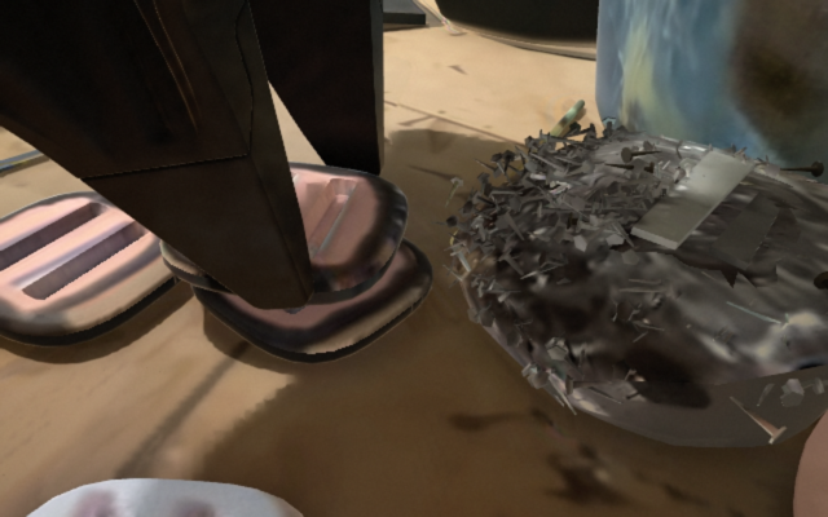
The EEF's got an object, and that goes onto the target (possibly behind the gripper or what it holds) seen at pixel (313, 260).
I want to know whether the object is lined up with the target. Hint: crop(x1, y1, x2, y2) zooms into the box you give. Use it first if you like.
crop(10, 0, 470, 460)
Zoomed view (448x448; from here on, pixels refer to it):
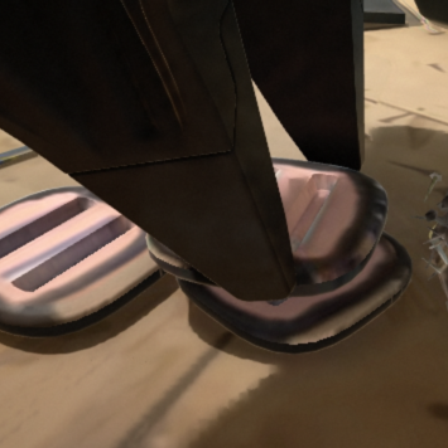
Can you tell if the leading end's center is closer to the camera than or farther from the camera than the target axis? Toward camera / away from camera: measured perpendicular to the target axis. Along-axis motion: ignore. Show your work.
Leading end at (275, 231), target at (295, 253)
Gap along the axis ≈ 4.9 mm
Pushed straight on, it lands at (276, 249)
Its miss has a component of 4.4 px farther from the camera
Scale that way ≈ 2.7 px/mm
Offset = 4.4 / 2.7 = 1.6 mm
Answer: farther
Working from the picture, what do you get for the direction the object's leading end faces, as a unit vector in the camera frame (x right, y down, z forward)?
[-0.04, 0.81, 0.59]
